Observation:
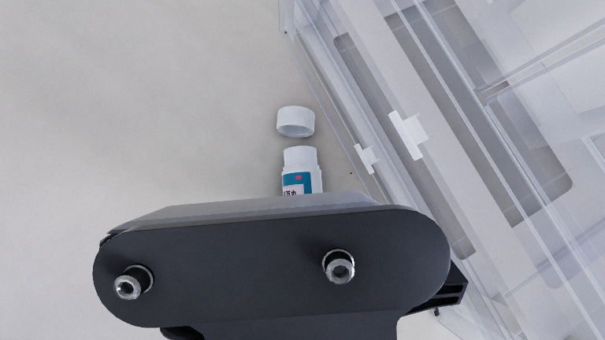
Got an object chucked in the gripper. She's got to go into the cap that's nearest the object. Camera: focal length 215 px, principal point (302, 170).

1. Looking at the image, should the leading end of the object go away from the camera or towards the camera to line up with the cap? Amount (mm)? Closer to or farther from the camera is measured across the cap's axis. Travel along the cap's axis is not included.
Hard to tell from this view: probably between 7 mm towards and 5 mm away. A closer look or another angle would help.
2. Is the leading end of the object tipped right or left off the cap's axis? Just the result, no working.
Left
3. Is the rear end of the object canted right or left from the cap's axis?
Right
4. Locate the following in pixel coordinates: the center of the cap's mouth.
(295, 131)
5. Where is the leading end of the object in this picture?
(299, 150)
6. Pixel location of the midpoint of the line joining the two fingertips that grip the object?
(303, 205)
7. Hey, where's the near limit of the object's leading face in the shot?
(300, 145)
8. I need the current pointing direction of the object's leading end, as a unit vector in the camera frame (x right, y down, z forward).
[-0.07, -0.98, 0.17]
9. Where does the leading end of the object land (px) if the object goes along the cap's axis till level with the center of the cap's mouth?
(301, 132)
